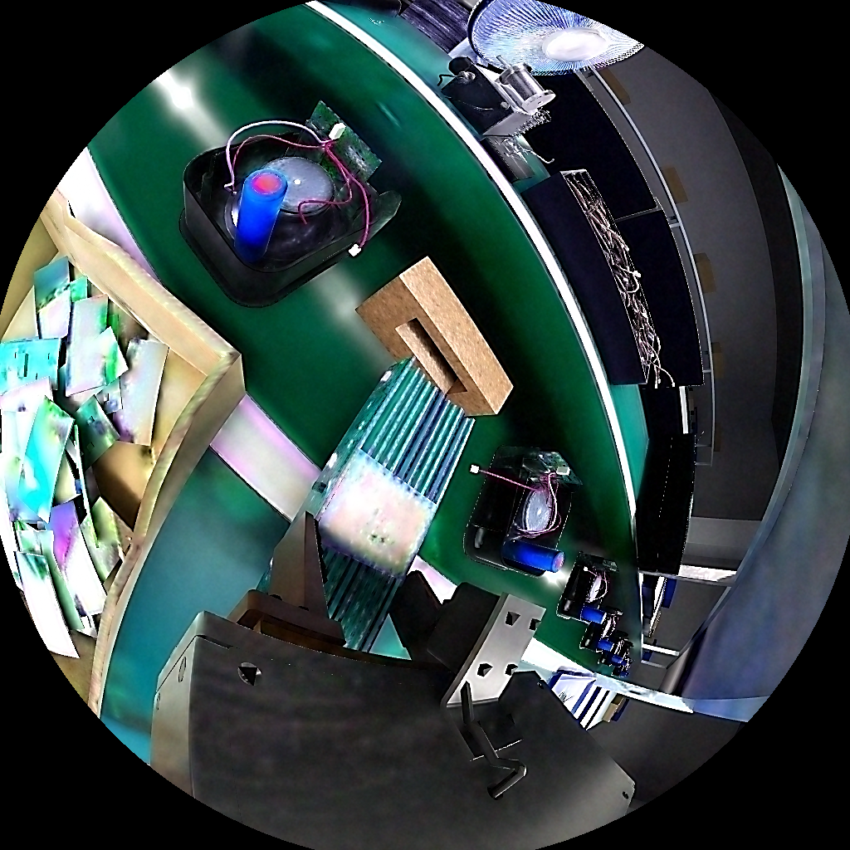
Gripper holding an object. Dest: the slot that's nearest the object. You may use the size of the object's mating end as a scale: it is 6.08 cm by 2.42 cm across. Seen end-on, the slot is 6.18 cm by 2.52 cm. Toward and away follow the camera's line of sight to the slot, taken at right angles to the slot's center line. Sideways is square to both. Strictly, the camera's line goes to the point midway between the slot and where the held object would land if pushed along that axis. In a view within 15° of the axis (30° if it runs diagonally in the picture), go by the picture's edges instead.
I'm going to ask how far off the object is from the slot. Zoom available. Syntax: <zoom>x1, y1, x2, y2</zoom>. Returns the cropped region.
<zoom>140, 230, 530, 620</zoom>
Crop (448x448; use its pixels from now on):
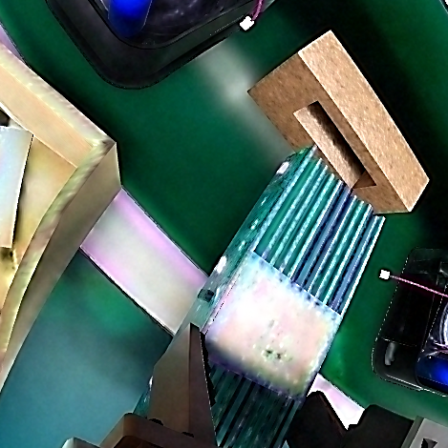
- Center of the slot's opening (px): (335, 148)
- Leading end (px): (338, 186)
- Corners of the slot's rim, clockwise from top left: (292, 113), (317, 100), (378, 185), (350, 189)
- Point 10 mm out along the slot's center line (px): (326, 159)
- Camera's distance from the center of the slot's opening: 20.7 cm
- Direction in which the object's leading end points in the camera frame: [0.41, -0.79, 0.45]
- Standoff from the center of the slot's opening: 21.7 mm
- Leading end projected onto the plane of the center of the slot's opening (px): (358, 162)
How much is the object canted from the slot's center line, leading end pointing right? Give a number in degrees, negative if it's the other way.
-9
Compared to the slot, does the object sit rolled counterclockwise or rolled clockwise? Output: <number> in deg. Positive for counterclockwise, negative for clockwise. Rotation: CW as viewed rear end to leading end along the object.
1
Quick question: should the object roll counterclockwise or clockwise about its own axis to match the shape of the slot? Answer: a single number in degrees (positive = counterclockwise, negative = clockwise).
-1
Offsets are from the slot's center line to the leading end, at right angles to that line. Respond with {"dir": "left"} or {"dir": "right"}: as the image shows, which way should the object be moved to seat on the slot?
{"dir": "left"}
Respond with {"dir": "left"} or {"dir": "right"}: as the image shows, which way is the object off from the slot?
{"dir": "right"}
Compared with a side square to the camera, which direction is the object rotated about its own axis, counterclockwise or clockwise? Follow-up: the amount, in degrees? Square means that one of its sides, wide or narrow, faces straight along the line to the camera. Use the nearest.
31 deg clockwise
